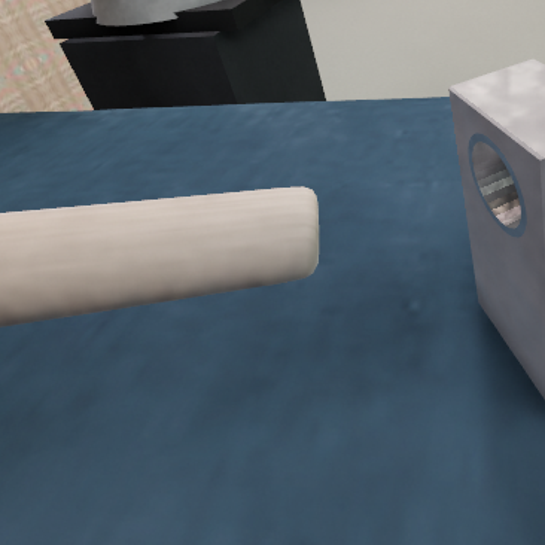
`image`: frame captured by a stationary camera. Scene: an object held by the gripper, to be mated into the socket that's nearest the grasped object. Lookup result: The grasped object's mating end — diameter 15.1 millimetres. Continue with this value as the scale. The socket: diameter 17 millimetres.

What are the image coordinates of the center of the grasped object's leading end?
(317, 229)
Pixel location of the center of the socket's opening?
(494, 184)
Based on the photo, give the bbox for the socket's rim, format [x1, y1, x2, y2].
[472, 142, 520, 228]
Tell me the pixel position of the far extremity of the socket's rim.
(480, 189)
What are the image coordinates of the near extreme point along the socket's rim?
(512, 178)
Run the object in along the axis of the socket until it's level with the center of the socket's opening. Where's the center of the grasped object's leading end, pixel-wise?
(485, 162)
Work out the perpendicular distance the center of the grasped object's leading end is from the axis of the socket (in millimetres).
4.5
